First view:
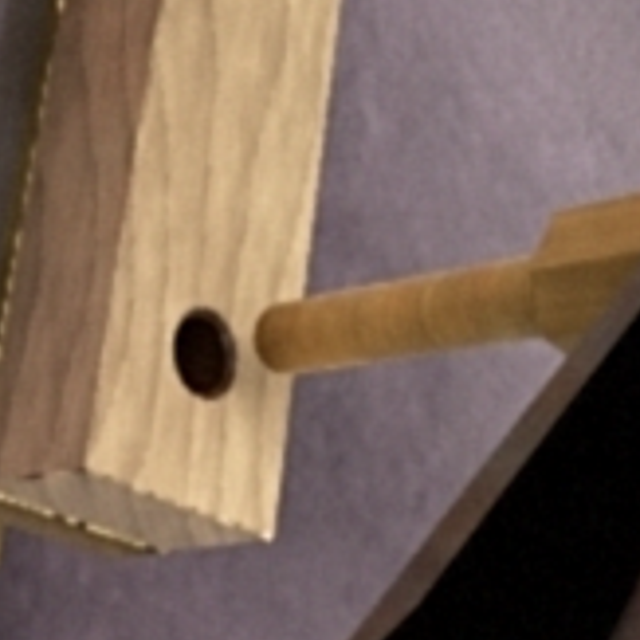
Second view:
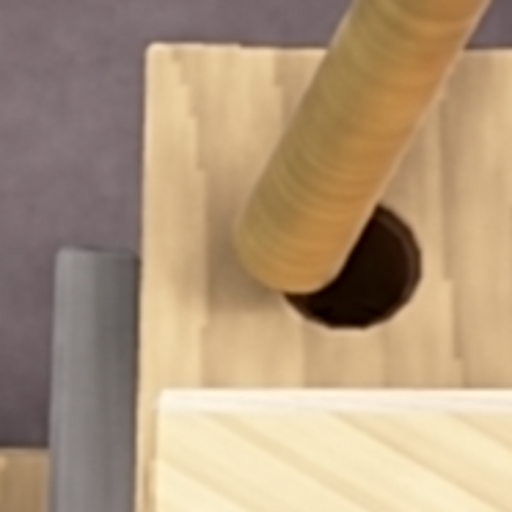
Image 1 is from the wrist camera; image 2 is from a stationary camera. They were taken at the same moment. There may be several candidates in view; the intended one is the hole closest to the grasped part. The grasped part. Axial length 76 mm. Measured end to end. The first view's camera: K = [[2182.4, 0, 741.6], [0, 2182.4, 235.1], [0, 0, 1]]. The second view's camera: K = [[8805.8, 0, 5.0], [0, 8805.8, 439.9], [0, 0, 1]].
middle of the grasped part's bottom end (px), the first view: (276, 340)
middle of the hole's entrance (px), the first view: (206, 353)
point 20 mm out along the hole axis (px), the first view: (401, 320)
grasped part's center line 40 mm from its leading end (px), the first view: (573, 290)
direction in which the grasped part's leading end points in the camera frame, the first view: [-0.67, 0.12, 0.73]
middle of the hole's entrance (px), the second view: (348, 262)
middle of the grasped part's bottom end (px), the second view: (279, 258)
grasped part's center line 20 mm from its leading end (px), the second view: (396, 45)
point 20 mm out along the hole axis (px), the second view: (348, 89)
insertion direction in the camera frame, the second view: [0.04, 0.42, 0.91]
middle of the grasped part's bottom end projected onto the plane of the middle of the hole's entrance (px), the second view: (280, 292)
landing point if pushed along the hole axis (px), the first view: (238, 346)
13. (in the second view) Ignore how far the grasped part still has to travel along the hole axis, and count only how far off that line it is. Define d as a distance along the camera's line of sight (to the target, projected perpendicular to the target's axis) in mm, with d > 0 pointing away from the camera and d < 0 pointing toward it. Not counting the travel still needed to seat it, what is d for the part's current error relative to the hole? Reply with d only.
-2
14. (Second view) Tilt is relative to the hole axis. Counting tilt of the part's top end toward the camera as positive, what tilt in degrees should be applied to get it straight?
8°
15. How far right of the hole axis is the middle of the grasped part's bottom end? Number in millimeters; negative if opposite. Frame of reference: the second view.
-4
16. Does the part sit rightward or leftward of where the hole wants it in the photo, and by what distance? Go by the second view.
Leftward, 4 mm
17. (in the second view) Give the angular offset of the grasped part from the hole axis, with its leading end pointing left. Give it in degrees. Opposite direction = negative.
18
